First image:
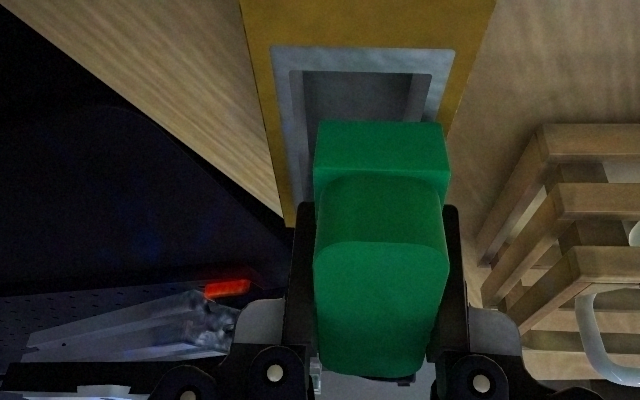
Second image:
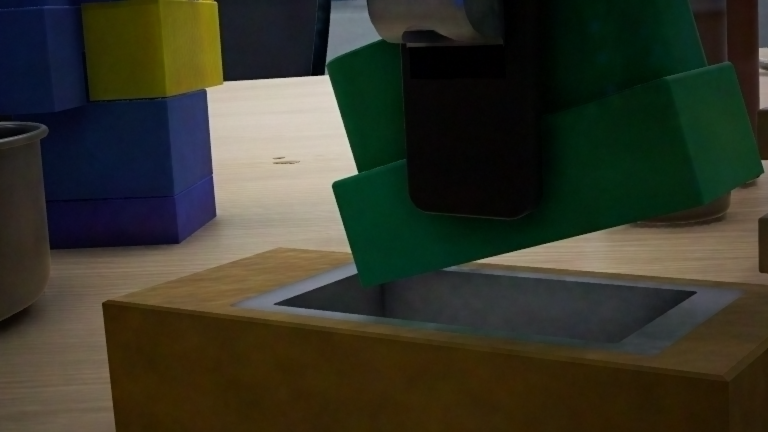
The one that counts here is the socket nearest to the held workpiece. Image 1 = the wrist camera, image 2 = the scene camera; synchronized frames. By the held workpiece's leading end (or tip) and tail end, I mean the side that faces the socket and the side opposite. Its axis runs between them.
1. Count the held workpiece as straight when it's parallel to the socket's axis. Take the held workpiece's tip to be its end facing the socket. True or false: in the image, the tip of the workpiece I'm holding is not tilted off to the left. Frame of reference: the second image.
True

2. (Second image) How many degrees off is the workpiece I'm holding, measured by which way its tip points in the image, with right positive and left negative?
14°

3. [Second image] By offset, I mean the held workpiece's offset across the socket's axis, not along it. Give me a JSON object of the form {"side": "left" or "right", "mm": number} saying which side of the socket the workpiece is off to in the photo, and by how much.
{"side": "right", "mm": 13.6}

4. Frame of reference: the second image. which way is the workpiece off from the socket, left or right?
right

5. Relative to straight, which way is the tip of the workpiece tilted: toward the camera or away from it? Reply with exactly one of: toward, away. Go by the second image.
toward

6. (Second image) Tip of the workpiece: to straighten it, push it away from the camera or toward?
Away

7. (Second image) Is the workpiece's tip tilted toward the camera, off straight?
Yes.
